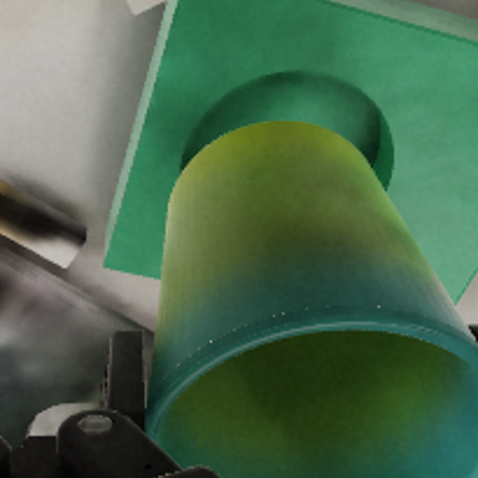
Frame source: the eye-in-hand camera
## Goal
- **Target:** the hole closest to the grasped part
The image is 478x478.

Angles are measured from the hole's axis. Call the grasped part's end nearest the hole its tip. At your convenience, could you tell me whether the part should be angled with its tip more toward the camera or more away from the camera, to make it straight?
Away
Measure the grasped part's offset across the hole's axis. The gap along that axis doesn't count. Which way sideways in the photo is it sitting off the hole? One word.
left
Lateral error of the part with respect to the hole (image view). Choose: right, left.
Left
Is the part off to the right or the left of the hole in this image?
The left
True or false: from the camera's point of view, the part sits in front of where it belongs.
True
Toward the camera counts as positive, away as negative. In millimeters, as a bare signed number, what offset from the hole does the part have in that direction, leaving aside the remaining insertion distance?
3.8
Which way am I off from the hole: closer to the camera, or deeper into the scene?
Closer to the camera.
